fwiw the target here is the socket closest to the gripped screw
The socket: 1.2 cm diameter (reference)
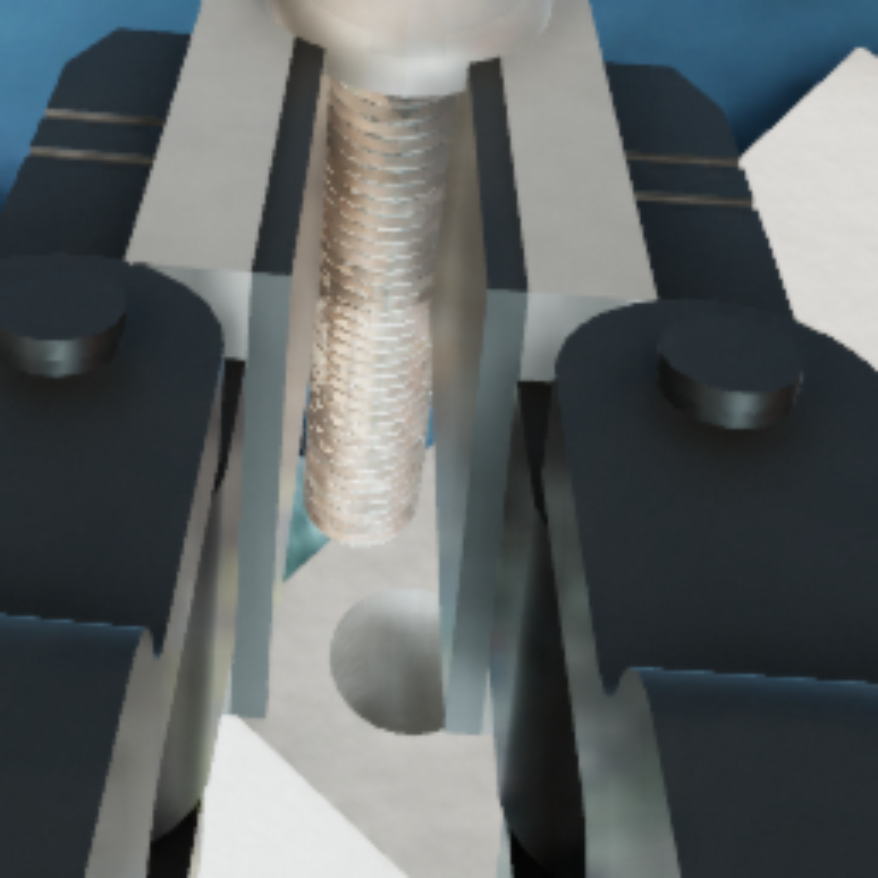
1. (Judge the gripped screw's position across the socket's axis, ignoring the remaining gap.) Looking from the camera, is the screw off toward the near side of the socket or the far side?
Near side
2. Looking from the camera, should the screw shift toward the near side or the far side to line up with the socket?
Far side
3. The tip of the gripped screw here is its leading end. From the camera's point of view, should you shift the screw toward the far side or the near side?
The far side
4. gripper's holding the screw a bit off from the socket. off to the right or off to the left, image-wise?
to the left
